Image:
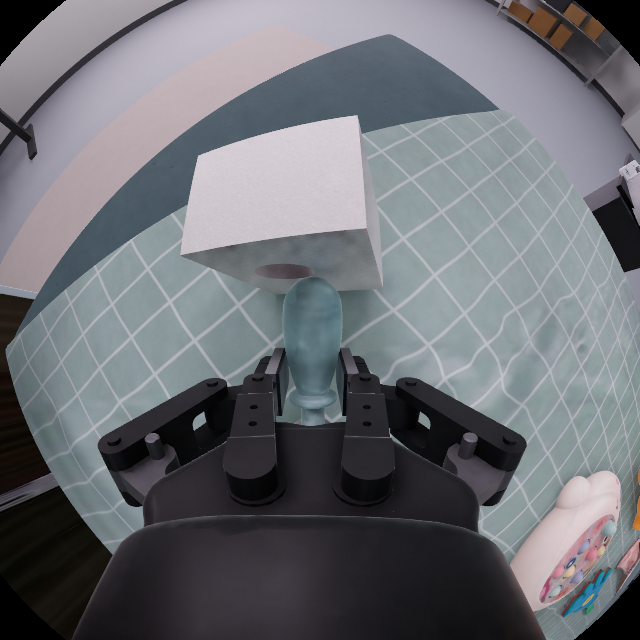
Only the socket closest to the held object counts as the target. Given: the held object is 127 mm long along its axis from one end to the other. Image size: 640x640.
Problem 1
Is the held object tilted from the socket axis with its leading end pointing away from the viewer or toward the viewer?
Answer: Toward

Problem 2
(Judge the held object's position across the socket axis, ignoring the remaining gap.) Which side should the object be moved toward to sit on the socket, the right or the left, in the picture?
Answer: left
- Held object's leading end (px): (312, 276)
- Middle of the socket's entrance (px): (284, 272)
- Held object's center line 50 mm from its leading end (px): (312, 369)
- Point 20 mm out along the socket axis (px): (283, 309)
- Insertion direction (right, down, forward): [0.00, -1.00, 0.09]
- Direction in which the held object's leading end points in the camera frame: [0.00, -1.00, -0.06]
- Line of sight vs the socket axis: 75 degrees
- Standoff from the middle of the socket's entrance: 2 mm
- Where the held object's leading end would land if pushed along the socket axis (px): (312, 272)
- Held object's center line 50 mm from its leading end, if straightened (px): (312, 372)
